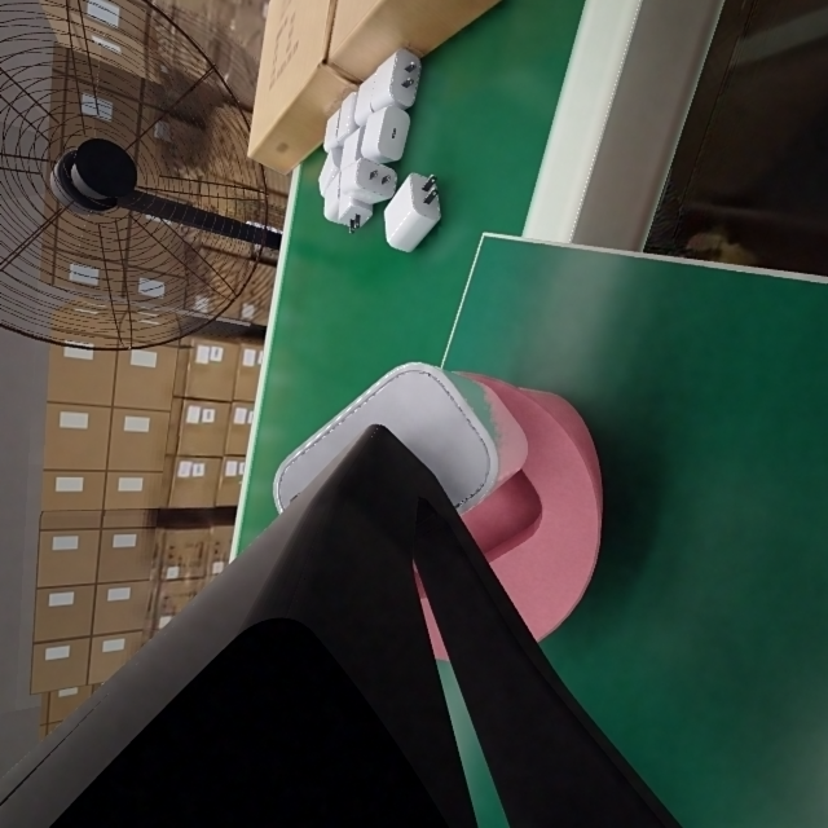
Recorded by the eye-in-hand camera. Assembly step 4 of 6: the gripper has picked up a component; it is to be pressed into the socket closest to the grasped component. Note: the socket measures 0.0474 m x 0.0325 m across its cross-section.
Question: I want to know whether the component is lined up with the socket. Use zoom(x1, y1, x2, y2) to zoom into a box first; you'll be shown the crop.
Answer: zoom(300, 150, 780, 630)
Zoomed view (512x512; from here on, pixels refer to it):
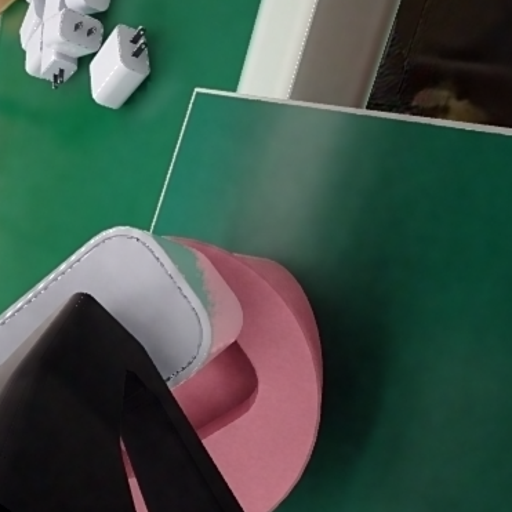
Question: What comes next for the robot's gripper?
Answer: Swing the component's tail end 4.2 deg right, pivoting on its leading end. Shift the component 15.5 mm toward the bottom of the picture. Then guide it straight in.
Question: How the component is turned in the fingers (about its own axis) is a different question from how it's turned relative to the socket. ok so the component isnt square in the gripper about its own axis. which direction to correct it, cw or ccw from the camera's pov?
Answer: cw
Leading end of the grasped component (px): (153, 328)
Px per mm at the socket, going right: 3.9
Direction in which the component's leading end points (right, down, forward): [0.35, 0.01, 0.94]
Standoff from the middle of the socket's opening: 3.5 mm
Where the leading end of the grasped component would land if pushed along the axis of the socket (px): (156, 327)
